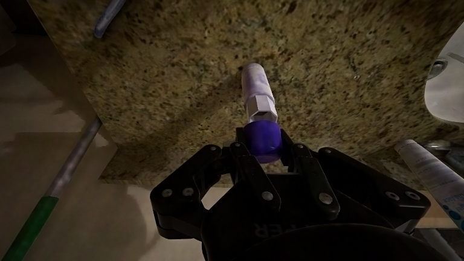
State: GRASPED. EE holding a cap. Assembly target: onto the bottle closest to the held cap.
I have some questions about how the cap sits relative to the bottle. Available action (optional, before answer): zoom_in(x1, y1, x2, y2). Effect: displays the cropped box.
zoom_in(210, 80, 310, 180)
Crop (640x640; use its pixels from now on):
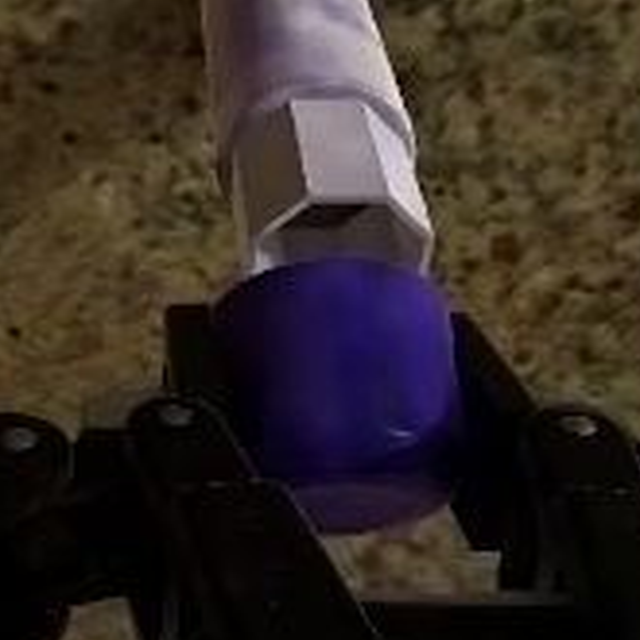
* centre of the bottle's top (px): (337, 269)
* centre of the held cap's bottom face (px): (324, 313)
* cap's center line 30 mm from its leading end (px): (341, 500)
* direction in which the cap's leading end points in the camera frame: [0.00, -0.88, 0.47]
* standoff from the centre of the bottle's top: 9.4 mm
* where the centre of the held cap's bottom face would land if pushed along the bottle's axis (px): (316, 273)
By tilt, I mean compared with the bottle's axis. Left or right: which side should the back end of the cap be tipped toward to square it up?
Right
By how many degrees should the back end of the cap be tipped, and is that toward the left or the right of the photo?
5°, toward the right.
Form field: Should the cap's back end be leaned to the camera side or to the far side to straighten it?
The back end should be leaned 18° to the camera side.
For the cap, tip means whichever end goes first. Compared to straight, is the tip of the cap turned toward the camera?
Yes
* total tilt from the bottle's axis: 19°
